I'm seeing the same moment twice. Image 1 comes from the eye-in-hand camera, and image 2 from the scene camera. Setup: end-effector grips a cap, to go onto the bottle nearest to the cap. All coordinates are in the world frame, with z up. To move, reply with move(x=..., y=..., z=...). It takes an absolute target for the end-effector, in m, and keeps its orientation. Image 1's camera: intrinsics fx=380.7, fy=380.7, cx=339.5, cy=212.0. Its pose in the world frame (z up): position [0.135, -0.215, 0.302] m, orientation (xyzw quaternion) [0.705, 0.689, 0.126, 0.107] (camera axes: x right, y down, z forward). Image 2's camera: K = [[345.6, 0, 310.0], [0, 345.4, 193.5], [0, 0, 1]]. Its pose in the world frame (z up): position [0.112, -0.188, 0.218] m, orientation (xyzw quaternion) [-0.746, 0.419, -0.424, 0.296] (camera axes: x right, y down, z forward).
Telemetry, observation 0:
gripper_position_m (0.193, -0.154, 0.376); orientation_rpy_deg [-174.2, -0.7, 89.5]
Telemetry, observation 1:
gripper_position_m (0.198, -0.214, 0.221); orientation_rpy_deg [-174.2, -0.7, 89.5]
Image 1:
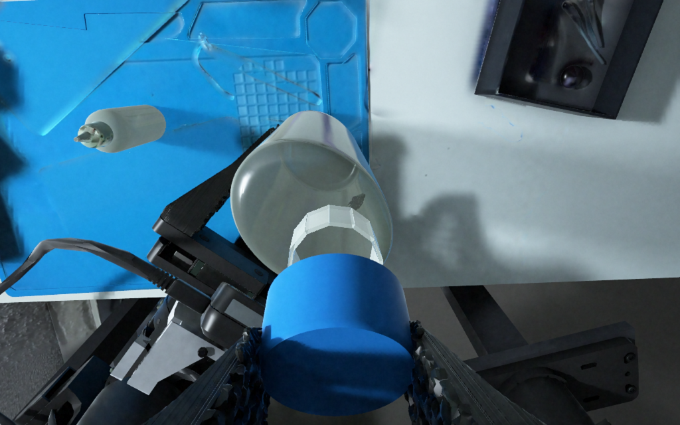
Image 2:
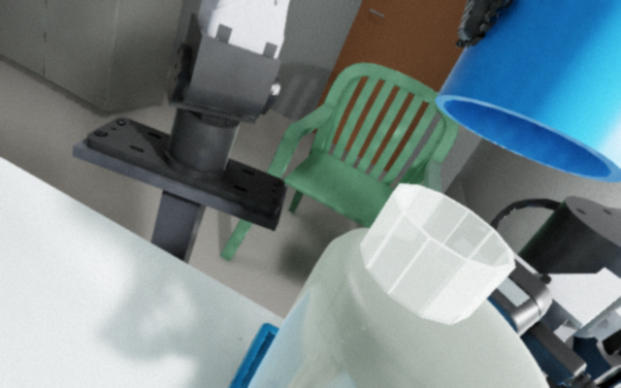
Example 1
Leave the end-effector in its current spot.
move(x=0.198, y=-0.214, z=0.221)
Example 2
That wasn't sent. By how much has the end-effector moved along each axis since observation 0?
(0.005, -0.060, -0.155)
